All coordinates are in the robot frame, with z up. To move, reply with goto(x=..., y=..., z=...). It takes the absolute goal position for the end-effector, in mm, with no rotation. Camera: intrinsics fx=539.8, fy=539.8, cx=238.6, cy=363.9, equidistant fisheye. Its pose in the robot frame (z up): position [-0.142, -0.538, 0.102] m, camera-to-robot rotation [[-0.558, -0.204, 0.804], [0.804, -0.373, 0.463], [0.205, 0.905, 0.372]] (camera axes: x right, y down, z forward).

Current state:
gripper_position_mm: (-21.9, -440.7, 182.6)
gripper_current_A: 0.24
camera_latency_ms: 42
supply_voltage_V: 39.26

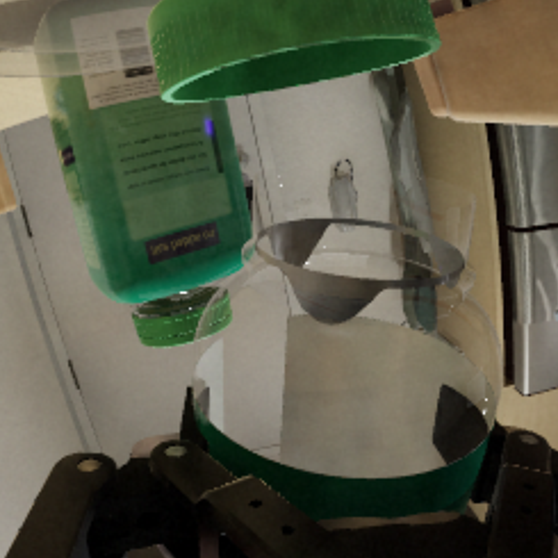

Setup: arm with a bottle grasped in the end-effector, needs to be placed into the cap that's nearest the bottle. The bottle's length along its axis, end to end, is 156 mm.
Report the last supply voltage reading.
39.26 V
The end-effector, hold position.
goto(x=-21.9, y=-440.7, z=182.6)
